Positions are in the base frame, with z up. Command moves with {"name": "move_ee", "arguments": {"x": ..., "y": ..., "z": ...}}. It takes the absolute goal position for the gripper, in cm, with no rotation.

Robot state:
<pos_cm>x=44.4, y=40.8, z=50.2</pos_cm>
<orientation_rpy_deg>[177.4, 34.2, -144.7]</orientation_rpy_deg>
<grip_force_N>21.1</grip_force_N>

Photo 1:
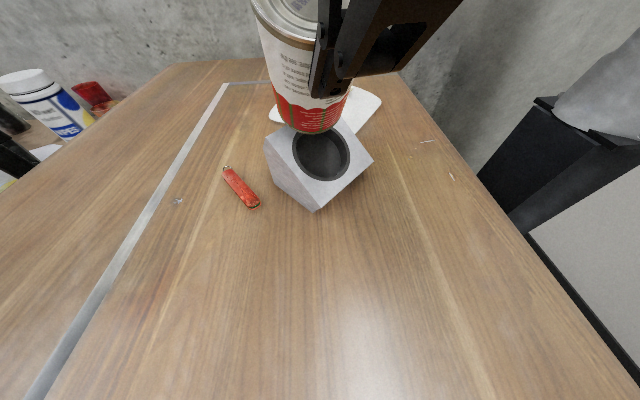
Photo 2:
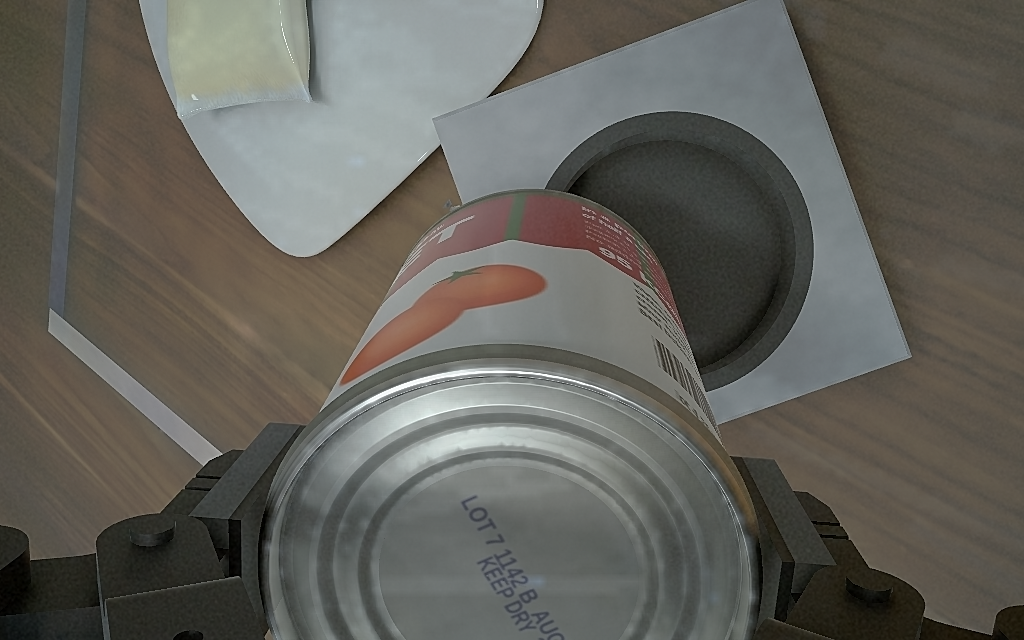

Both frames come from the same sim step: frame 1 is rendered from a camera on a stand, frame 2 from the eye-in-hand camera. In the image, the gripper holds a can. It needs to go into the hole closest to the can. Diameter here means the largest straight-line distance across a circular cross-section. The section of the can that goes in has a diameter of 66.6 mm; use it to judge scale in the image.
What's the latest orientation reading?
[177.4, 34.2, -144.7]
